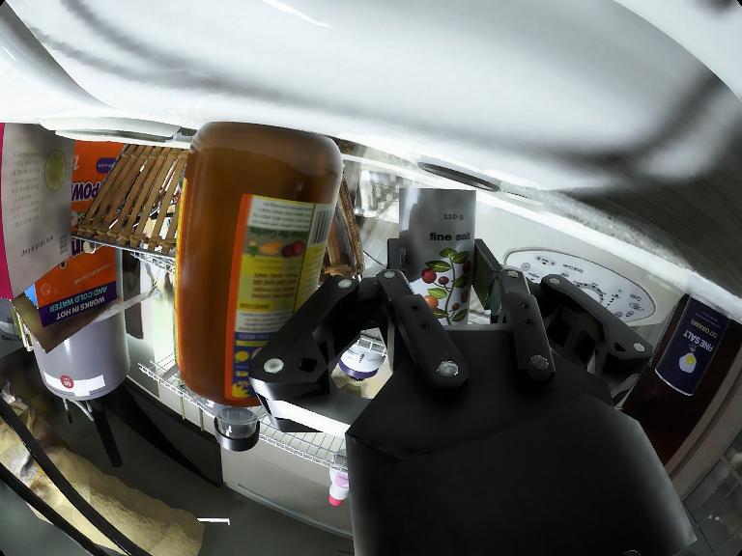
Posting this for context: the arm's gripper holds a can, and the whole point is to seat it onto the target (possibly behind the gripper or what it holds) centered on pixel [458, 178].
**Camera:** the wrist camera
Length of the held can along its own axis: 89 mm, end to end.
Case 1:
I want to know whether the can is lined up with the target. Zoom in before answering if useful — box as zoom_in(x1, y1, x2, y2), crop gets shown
zoom_in(310, 110, 540, 340)
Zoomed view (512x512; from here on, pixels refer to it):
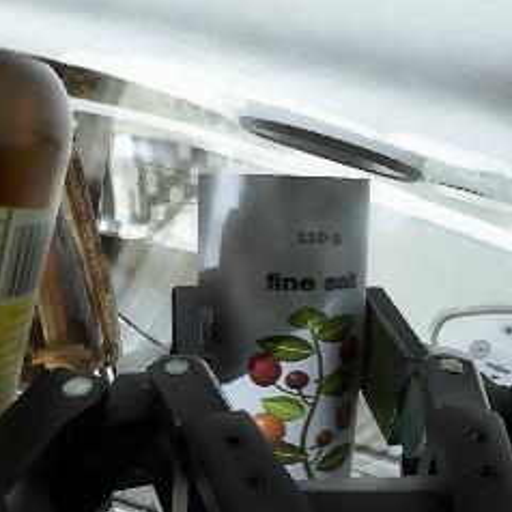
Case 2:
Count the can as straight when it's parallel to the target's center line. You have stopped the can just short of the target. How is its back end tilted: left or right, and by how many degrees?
Right, 16°
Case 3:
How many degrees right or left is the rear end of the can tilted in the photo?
16° right.
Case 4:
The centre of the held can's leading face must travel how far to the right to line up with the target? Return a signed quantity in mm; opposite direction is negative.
8
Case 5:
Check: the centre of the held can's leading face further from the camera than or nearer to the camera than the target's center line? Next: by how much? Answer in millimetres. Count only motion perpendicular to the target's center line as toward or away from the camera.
Can't tell exactly from this view: somewhere between 10 mm further and 35 mm further. I'd look again from closer, or from another side.
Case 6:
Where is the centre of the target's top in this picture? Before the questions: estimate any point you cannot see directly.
(329, 153)
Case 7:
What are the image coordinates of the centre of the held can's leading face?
(284, 174)
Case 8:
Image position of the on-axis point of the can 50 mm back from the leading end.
(277, 381)
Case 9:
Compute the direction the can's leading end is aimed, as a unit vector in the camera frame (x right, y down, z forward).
[-0.01, -0.96, -0.28]
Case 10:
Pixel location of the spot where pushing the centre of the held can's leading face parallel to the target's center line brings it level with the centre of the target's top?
(292, 147)
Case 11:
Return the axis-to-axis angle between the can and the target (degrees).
16°
